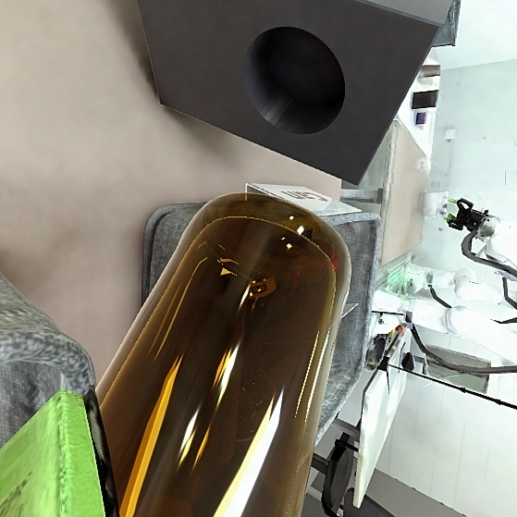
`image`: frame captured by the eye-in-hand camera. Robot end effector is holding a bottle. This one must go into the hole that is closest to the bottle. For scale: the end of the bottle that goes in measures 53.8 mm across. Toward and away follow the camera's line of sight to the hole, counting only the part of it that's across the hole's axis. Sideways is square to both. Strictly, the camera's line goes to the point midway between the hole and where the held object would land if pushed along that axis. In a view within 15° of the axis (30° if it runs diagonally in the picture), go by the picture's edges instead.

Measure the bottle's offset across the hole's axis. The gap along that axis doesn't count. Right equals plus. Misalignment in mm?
29 mm
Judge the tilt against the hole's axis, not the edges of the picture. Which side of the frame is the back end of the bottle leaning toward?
Right
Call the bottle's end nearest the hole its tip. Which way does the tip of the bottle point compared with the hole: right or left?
Left
